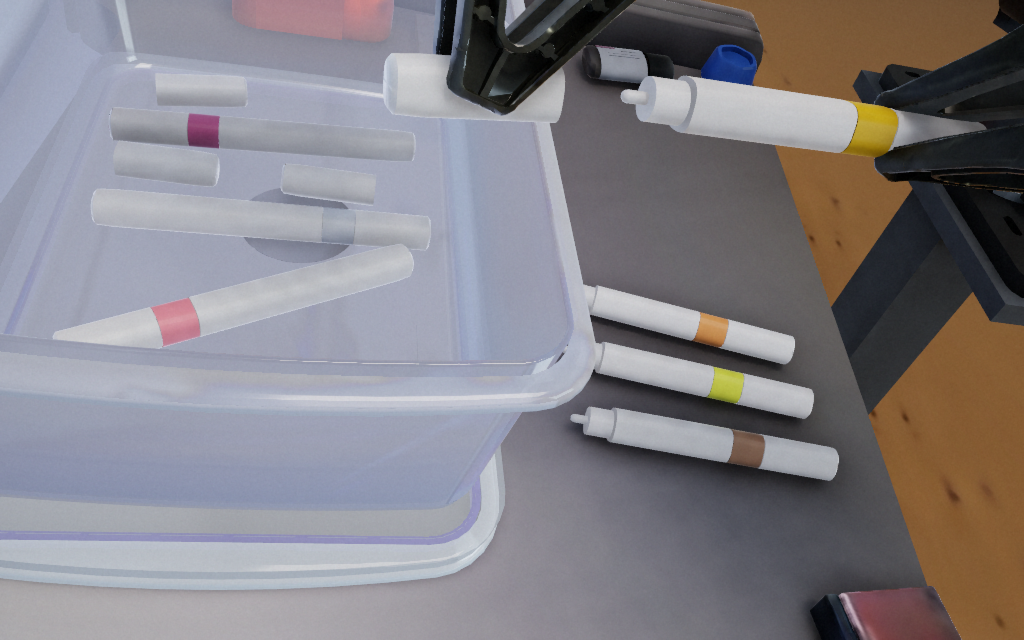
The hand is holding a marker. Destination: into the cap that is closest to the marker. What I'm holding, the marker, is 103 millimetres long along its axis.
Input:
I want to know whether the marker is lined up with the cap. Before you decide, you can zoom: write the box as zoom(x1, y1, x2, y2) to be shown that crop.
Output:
zoom(520, 0, 840, 320)
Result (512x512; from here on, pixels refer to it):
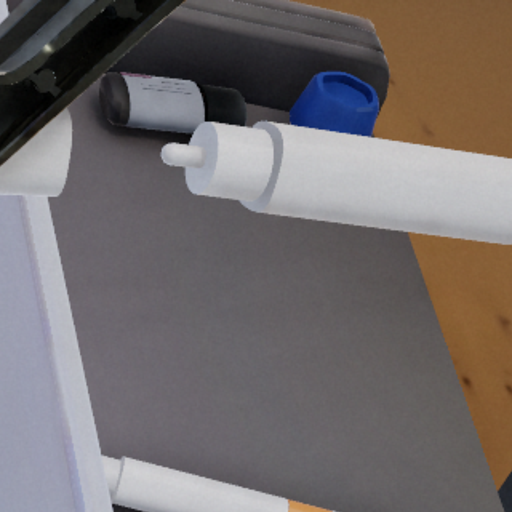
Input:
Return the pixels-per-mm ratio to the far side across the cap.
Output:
2.6
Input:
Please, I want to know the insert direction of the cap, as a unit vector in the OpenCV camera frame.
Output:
[-0.95, 0.03, -0.32]
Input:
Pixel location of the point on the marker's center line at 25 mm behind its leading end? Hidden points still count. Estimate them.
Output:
(314, 174)
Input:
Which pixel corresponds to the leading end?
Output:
(162, 152)
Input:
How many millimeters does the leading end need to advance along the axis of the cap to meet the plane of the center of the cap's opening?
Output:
17 mm
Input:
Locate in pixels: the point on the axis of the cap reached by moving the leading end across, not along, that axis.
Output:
(161, 154)
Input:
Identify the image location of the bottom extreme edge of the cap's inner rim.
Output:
(51, 189)
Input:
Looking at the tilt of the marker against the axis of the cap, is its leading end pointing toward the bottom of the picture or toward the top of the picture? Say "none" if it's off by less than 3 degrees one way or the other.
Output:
Up
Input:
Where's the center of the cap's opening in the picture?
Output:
(53, 148)
